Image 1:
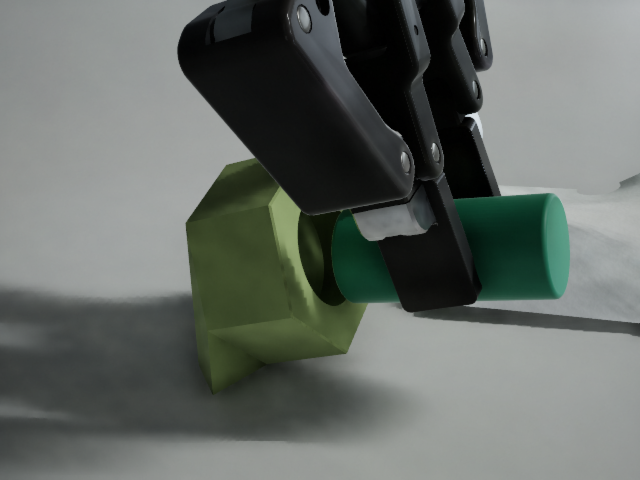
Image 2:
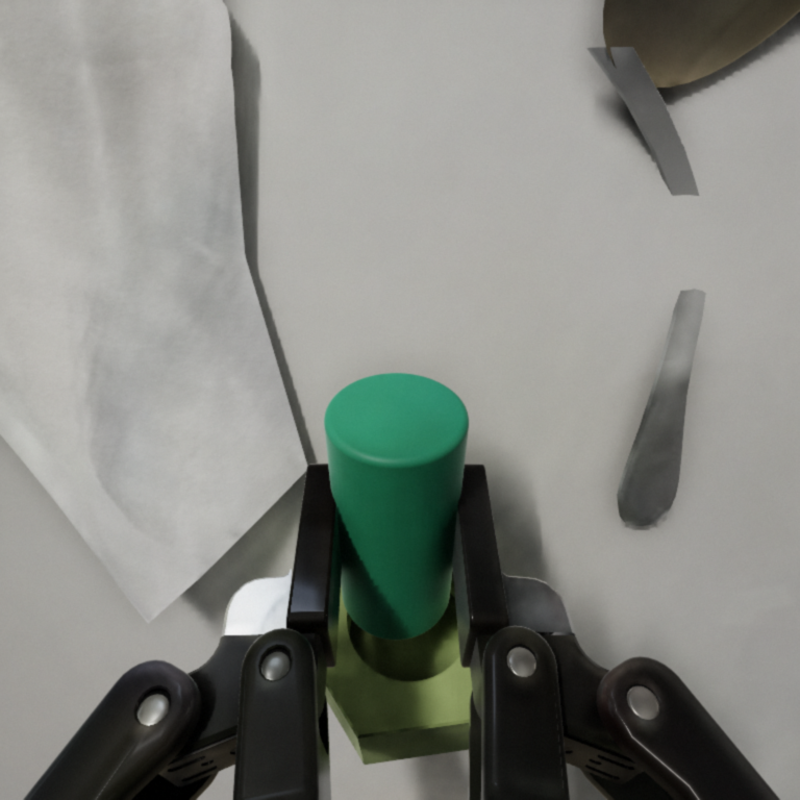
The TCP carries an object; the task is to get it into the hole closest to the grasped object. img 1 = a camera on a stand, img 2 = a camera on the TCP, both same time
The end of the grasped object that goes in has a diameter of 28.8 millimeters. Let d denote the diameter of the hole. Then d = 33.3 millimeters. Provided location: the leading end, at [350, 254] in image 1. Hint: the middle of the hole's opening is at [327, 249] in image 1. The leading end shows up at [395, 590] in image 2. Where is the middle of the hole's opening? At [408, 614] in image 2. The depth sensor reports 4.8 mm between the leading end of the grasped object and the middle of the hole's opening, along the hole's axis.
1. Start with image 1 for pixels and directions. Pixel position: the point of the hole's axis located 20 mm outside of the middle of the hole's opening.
[388, 238]
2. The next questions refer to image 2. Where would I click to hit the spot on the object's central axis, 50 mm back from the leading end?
[396, 454]
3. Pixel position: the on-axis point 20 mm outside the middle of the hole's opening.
[409, 579]
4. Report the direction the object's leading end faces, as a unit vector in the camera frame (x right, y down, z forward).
[-0.01, 0.79, 0.61]
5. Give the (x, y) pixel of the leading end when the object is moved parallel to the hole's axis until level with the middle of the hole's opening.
[396, 597]
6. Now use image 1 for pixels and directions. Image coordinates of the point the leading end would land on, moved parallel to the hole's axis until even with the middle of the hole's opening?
[336, 257]
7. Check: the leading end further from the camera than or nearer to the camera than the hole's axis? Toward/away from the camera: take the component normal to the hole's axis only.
further
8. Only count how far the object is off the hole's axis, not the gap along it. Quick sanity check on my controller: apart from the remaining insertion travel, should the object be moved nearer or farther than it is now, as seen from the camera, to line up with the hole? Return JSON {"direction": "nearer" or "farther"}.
{"direction": "nearer"}
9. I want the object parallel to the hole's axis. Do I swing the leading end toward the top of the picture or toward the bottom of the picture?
down
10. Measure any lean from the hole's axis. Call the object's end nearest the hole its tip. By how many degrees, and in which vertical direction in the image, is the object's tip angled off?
7° up
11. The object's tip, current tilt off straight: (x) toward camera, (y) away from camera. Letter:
x
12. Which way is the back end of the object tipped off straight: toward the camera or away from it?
The back end is tipped away from the camera.
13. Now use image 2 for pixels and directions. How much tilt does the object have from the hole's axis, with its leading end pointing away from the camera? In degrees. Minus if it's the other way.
-7
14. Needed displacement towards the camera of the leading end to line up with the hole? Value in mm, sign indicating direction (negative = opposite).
4.6
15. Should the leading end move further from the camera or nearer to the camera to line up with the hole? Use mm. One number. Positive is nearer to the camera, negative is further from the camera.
4.6
